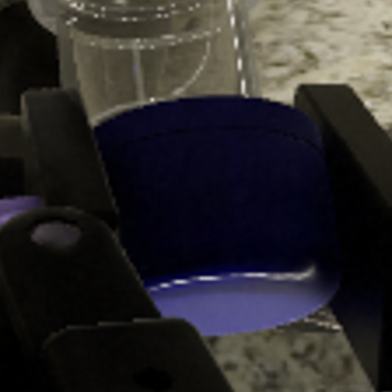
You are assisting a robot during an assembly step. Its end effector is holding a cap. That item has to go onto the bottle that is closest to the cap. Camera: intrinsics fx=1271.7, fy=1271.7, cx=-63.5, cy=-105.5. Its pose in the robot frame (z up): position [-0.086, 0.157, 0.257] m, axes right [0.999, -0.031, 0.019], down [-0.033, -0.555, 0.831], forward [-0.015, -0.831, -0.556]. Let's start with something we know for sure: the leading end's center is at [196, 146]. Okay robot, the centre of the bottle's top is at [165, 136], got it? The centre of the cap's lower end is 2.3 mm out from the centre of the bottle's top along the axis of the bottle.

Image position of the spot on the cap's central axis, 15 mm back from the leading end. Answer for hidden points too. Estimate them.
[212, 266]
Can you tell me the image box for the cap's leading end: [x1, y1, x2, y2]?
[75, 93, 319, 190]
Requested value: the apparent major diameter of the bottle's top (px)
204 px
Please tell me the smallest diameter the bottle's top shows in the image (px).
78 px
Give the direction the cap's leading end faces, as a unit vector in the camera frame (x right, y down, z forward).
[-0.02, -0.83, 0.56]
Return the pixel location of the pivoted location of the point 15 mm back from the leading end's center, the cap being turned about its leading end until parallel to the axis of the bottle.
[212, 266]
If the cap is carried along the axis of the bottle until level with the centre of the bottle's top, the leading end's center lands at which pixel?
[193, 129]
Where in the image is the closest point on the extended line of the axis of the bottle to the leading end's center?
[167, 153]
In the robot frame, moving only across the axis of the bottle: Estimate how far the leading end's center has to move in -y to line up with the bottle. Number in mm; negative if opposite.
2.2
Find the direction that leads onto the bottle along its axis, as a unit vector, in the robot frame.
[0.00, 0.00, -1.00]
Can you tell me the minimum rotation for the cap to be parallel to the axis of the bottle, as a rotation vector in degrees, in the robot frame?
[1, 0, 0]
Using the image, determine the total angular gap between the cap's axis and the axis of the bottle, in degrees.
1°
